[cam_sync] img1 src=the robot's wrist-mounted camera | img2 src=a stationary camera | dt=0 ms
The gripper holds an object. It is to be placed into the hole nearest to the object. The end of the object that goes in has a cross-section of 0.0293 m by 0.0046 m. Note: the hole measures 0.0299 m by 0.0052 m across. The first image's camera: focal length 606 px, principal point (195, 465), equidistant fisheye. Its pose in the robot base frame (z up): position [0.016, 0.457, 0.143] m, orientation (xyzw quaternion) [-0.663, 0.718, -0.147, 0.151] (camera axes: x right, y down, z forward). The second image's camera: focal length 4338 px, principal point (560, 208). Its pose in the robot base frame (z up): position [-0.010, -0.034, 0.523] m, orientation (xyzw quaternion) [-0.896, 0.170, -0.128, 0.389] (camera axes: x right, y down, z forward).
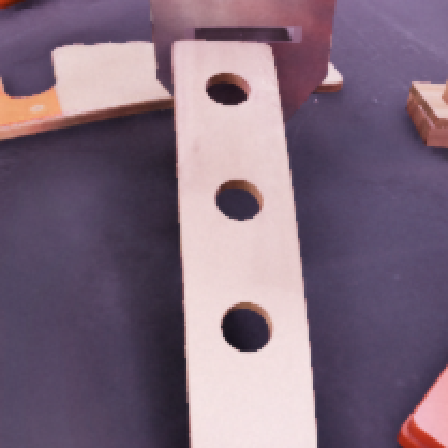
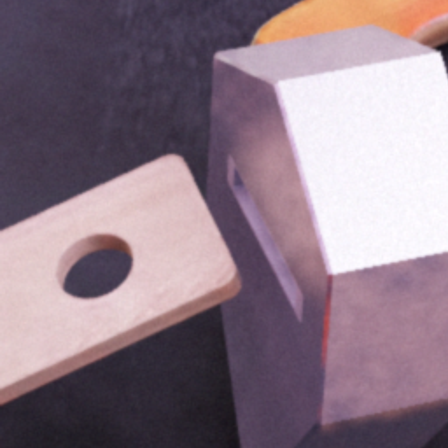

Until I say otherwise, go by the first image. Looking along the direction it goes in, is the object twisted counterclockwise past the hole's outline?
No.
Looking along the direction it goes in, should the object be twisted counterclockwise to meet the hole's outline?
Yes.
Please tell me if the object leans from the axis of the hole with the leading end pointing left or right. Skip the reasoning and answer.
Right
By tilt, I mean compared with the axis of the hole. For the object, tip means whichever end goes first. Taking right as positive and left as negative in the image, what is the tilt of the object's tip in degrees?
4°
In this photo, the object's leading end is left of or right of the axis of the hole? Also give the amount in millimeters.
7.4 mm left
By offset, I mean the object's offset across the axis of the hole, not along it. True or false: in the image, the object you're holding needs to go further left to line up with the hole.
False
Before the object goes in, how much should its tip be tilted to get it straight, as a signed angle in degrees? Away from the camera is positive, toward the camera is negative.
+19°
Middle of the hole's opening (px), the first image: (243, 34)
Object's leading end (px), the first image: (221, 45)
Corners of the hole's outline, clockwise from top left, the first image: (194, 28), (293, 27), (292, 41), (194, 42)
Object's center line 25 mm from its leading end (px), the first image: (227, 106)
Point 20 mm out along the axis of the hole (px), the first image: (251, 62)
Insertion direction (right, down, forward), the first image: [-0.04, -0.91, 0.41]
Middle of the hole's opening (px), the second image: (264, 237)
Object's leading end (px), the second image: (213, 219)
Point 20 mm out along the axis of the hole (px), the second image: (143, 260)
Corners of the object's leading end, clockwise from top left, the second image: (179, 149), (240, 273), (247, 290), (186, 166)
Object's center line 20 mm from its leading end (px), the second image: (98, 272)
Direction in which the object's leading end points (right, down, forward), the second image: [0.90, -0.42, 0.10]
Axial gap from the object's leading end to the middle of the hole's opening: 6.0 mm
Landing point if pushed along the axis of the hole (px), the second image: (249, 212)
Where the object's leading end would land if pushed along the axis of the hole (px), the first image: (219, 37)
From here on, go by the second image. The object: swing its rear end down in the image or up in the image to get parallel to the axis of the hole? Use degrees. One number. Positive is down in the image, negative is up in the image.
-14
